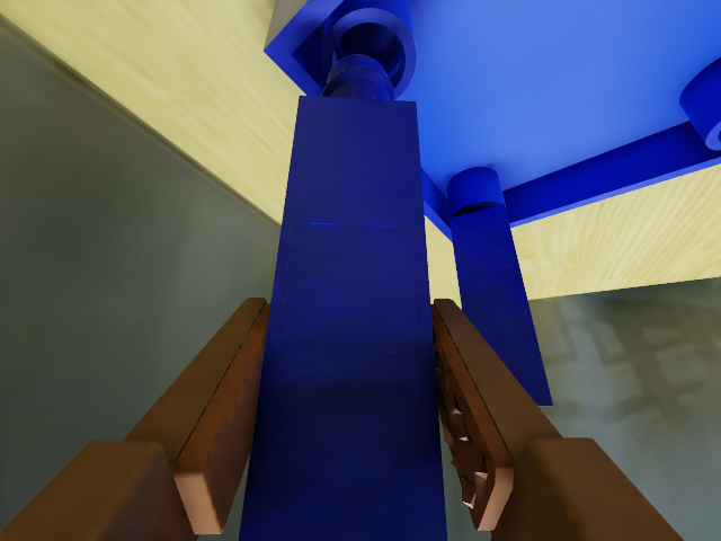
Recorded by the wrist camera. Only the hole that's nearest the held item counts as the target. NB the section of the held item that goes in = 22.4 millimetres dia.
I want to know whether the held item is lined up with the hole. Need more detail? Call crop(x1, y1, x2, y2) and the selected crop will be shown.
crop(150, 0, 510, 360)
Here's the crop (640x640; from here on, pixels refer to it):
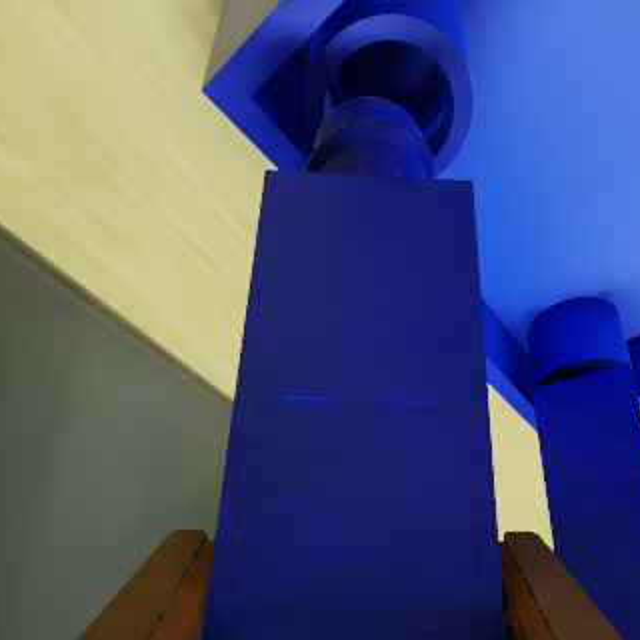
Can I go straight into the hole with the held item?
Not yet. Swing the held item's tail end 3° nearer to the camera, pivoting on its leading end. Move the held item 3.7 mm to the right and 1.4 mm nearer to the camera. Then guide it straight in.
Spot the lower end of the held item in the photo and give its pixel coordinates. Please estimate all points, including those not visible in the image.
(368, 152)
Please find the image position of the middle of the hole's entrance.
(388, 116)
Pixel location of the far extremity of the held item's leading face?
(369, 200)
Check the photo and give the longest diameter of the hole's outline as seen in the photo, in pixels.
139 px
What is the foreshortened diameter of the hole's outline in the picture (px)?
129 px
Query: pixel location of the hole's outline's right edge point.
(454, 117)
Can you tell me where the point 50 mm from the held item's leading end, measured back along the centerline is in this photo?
(361, 384)
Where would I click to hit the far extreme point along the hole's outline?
(387, 178)
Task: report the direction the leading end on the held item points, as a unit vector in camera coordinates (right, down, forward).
[0.02, -0.93, 0.37]
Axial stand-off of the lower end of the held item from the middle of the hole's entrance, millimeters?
8.3 mm
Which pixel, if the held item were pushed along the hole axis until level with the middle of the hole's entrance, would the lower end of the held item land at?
(369, 124)
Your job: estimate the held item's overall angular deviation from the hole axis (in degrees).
3°
